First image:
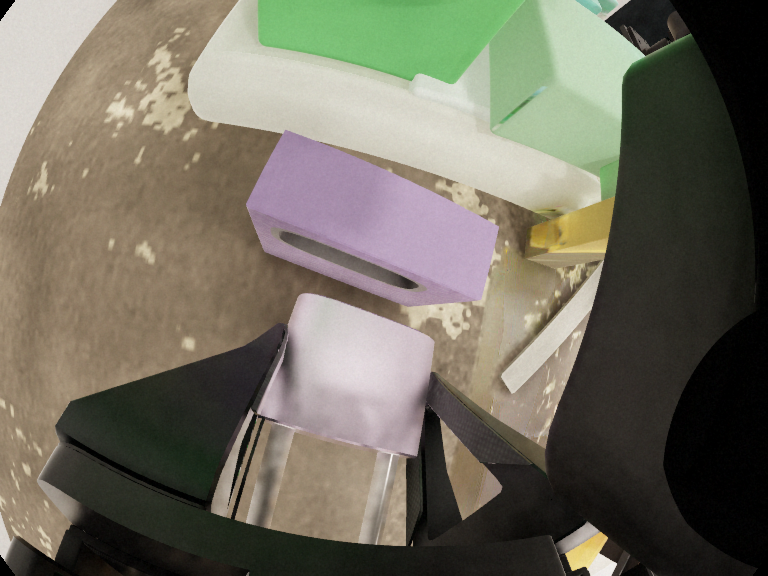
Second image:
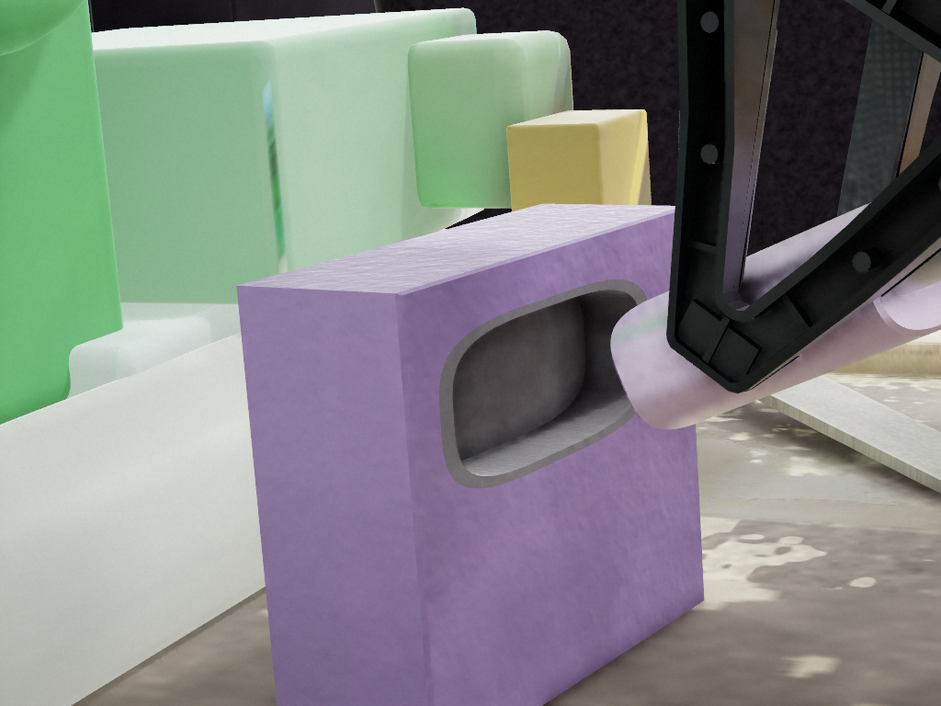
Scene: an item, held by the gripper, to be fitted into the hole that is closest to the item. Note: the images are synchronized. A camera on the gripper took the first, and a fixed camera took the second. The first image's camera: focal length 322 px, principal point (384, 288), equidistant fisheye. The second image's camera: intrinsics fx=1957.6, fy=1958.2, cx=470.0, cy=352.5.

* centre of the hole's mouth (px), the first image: (348, 262)
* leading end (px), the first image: (366, 321)
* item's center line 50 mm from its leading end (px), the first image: (334, 457)
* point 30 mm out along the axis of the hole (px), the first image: (321, 337)
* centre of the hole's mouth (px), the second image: (555, 378)
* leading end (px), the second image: (699, 349)
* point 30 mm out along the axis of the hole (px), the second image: (722, 391)
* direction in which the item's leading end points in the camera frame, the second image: [-0.73, 0.33, 0.61]
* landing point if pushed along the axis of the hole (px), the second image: (597, 343)
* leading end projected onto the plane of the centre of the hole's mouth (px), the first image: (383, 273)
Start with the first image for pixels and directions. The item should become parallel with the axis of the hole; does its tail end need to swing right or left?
left
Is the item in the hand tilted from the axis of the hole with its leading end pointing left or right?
left
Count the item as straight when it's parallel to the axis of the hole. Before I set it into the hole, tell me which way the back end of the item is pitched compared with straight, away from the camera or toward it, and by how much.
Toward the camera by 23°
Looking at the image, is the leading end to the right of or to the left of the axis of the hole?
right
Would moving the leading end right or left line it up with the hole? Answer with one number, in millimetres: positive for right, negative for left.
-13.9
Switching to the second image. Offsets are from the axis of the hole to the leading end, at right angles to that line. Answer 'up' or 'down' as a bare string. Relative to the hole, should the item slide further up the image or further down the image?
down
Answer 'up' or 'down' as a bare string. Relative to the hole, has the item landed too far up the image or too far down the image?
up
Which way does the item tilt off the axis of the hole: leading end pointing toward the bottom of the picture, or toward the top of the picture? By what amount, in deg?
down, 22°
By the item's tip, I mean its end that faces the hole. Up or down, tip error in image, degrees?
Down 22°
